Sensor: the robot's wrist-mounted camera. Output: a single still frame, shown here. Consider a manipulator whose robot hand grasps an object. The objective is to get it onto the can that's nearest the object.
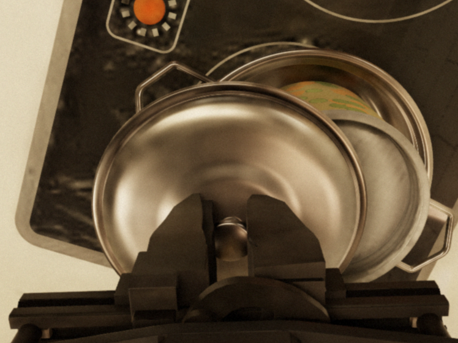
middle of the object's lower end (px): [229, 213]
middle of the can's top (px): [331, 207]
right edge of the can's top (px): [430, 185]
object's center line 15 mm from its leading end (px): [230, 237]
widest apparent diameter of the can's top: 199 px
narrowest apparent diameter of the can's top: 176 px
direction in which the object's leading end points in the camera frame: [0.00, -0.41, 0.91]
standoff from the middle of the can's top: 4 mm
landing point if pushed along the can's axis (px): [229, 208]
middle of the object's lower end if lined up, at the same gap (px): [334, 212]
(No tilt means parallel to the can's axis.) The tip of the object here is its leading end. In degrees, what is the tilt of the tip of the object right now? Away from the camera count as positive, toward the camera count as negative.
-4°
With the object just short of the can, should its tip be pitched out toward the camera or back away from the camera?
Back away from the camera
